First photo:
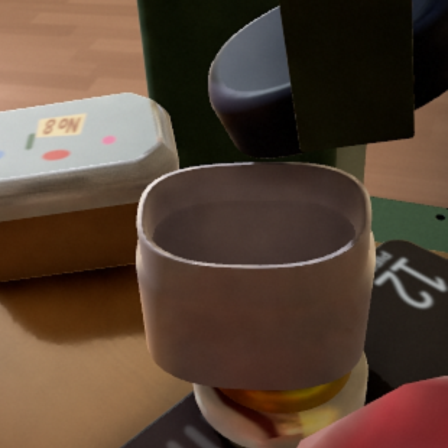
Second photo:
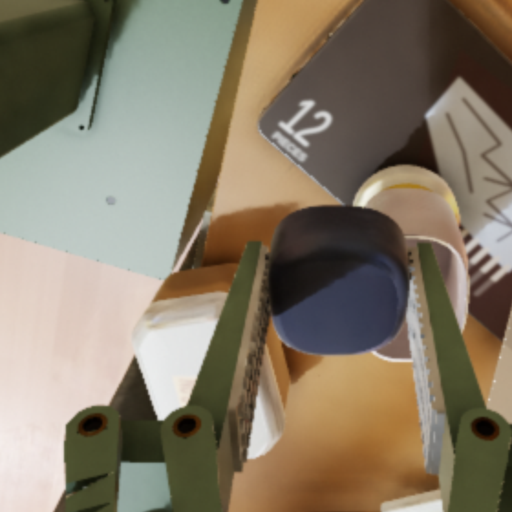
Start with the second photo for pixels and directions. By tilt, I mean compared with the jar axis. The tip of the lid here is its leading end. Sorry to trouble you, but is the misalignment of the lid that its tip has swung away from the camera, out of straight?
No

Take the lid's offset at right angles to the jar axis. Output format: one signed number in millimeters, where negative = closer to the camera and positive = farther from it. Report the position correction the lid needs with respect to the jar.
25.2

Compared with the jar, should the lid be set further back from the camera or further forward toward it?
Further back

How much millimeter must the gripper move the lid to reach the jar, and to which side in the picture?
25.7 mm to the right

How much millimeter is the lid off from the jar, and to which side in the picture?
25.7 mm to the left

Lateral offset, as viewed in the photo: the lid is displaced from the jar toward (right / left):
Left
